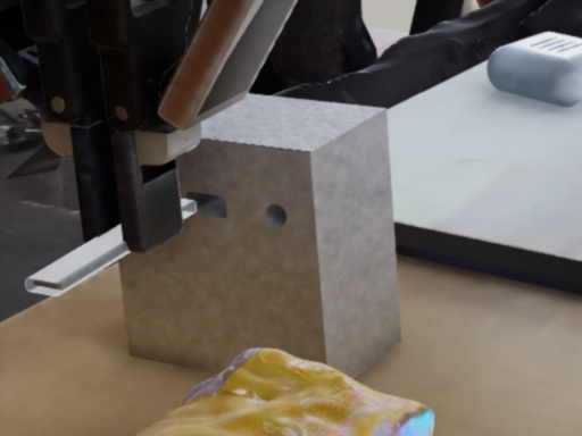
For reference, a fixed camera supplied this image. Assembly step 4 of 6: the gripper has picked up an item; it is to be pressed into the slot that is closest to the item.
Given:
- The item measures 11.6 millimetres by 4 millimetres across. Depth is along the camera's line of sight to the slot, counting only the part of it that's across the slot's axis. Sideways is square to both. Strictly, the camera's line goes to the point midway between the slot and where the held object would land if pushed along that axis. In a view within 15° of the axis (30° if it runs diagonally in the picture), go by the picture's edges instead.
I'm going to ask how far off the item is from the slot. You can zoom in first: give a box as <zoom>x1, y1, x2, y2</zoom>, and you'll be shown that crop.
<zoom>100, 90, 280, 270</zoom>
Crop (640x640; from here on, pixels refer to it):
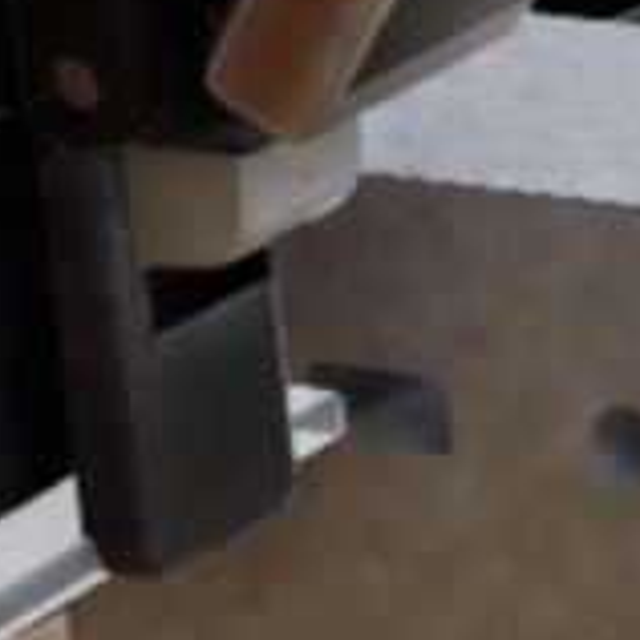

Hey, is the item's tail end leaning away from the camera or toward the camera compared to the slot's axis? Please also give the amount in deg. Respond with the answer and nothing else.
0°

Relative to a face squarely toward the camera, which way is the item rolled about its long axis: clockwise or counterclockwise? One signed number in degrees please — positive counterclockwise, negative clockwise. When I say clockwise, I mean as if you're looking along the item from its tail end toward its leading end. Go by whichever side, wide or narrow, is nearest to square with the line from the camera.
-32

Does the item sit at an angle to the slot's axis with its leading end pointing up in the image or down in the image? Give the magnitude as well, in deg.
1° up

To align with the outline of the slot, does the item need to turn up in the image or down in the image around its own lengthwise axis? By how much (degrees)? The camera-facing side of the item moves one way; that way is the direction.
1° up

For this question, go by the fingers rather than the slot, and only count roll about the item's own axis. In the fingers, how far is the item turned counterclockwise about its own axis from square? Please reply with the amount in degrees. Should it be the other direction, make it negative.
-1
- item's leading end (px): (290, 403)
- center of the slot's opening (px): (379, 408)
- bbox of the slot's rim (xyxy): [306, 359, 453, 457]
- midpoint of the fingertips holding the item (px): (125, 522)
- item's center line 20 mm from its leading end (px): (154, 484)
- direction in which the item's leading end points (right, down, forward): [0.52, -0.35, 0.78]
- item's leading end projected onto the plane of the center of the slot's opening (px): (363, 362)
